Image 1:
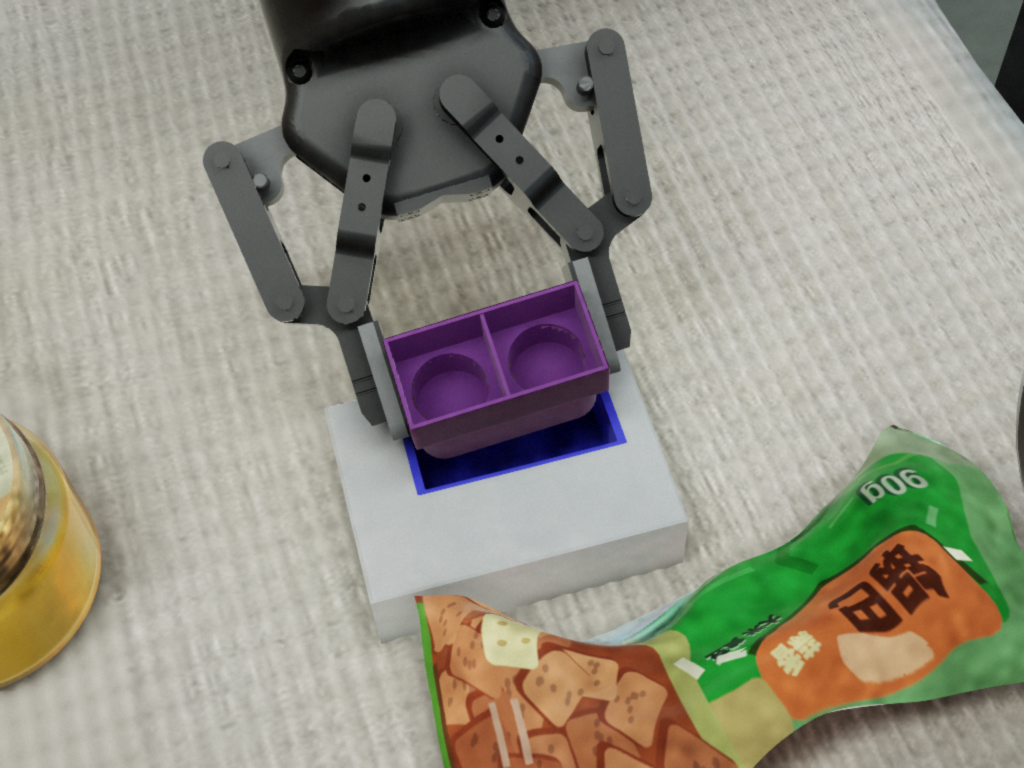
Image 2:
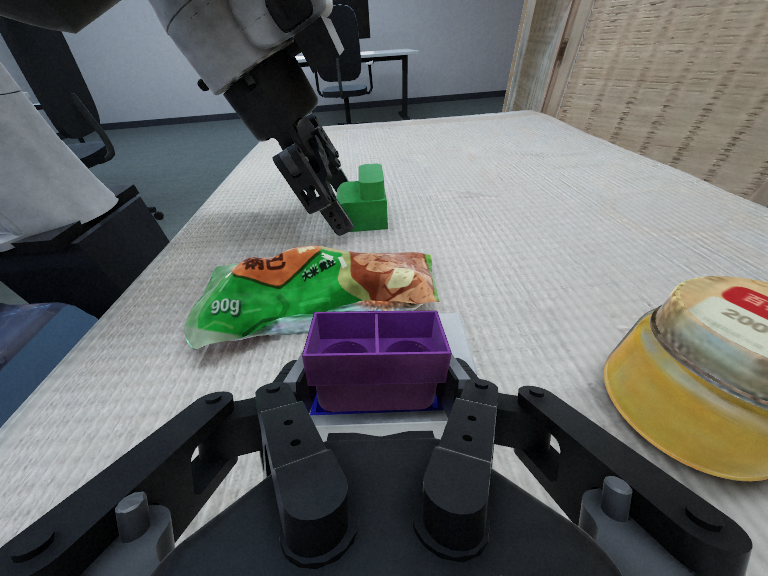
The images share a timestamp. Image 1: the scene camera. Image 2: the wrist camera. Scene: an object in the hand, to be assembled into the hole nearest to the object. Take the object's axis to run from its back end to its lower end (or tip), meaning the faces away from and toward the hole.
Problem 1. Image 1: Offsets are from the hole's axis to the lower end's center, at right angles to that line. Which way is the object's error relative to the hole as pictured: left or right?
Left
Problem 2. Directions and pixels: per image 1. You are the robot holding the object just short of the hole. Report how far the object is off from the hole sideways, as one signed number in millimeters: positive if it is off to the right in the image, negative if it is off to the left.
-1.5 mm
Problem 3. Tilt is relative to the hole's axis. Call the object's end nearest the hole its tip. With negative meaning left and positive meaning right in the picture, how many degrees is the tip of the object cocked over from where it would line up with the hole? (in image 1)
2°
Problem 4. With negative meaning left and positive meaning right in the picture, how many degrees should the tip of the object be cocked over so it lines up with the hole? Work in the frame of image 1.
-2°
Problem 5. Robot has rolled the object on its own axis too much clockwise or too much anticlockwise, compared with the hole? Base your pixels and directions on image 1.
anticlockwise
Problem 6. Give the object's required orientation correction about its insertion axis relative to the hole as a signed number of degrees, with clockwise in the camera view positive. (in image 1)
2°
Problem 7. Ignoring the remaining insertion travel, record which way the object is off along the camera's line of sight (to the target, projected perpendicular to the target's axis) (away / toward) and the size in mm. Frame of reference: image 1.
Away, 6.4 mm
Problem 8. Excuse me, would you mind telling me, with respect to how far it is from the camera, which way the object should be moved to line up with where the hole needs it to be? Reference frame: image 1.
Nearer the camera
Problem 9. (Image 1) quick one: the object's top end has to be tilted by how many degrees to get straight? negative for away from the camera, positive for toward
-11°
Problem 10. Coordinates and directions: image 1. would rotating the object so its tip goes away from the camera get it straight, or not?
no
